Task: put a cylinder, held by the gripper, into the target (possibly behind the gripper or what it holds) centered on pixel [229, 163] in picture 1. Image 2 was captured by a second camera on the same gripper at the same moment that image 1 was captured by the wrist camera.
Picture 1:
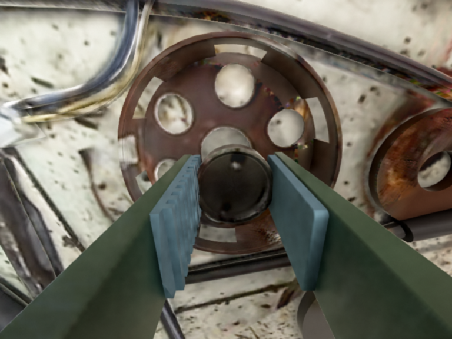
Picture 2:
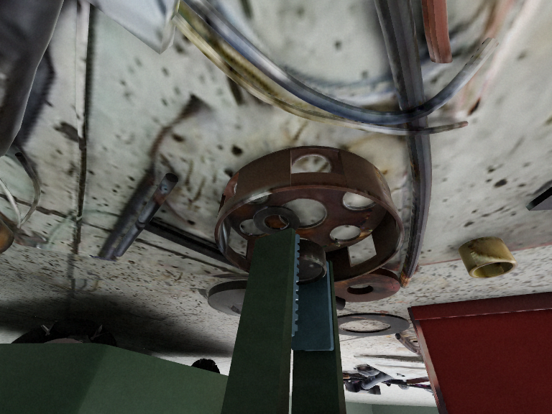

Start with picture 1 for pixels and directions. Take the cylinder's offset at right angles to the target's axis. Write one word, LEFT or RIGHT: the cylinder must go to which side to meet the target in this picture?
LEFT
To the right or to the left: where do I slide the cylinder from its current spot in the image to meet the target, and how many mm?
To the left, 1.0 mm
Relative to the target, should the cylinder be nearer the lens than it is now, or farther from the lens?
Nearer
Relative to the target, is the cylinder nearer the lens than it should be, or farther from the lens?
Farther
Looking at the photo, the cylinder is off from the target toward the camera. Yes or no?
No
